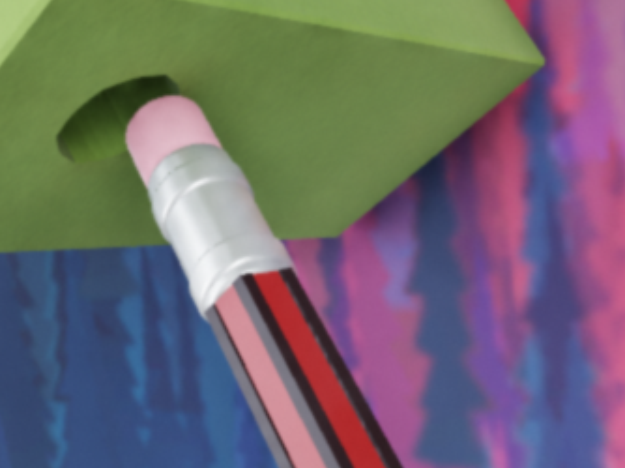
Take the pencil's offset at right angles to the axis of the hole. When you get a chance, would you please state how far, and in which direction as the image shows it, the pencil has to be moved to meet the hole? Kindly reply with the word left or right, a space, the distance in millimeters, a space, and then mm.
left 3 mm
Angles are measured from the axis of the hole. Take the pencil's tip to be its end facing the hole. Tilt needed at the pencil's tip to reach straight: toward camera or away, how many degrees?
Toward, 20°
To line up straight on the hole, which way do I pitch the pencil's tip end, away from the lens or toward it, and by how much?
Toward the lens, 20°
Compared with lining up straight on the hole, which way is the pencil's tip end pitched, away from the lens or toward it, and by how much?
Away from the lens, 20°
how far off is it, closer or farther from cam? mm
farther, 3 mm
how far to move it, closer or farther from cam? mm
closer, 3 mm
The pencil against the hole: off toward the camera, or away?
away
